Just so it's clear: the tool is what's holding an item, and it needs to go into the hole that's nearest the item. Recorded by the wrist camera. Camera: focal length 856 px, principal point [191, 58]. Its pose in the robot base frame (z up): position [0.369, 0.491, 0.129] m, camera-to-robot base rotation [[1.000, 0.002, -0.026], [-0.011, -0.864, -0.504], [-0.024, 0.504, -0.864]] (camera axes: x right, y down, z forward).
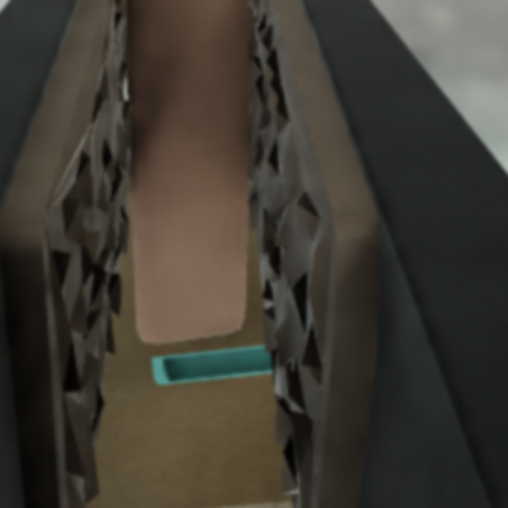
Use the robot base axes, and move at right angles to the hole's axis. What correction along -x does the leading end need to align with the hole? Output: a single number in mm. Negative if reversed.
-1.5
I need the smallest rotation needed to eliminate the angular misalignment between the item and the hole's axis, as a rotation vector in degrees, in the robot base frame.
[5, 1, 10]
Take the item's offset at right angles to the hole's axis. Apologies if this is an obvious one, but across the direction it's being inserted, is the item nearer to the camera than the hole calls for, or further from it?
nearer
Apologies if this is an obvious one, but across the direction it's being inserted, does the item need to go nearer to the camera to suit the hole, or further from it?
further
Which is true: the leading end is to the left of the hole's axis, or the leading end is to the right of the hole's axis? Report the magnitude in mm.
left, 2.5 mm
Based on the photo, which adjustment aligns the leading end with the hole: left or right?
right
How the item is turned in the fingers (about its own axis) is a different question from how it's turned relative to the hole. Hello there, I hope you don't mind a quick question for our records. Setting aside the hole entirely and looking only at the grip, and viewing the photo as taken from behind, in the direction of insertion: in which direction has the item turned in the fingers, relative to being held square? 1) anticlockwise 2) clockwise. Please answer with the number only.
1
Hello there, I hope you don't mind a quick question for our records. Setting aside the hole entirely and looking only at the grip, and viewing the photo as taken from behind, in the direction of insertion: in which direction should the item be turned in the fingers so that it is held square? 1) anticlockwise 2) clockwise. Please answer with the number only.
2
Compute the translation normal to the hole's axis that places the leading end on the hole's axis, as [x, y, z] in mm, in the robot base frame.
[1.5, 0.3, -4.9]
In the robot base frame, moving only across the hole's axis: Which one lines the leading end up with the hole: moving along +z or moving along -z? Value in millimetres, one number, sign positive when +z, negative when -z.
-4.9
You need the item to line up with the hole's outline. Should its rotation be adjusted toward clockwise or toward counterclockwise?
It should be adjusted toward clockwise.
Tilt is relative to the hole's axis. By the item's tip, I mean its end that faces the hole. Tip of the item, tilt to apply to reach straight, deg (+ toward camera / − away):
-3°
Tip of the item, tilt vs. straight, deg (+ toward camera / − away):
3°
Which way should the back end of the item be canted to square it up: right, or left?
It should be canted left.
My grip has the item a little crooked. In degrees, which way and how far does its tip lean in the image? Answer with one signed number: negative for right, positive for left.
11°
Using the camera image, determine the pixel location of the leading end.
[192, 338]
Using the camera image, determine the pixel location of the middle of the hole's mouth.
[220, 363]
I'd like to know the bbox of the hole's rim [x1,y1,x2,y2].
[162, 345, 279, 381]
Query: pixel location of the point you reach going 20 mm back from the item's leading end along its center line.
[191, 189]
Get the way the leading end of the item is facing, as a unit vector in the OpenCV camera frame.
[0.00, 0.91, 0.42]
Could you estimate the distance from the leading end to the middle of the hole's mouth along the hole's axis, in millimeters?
10.3 mm
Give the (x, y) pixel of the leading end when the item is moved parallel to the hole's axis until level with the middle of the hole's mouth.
[208, 399]
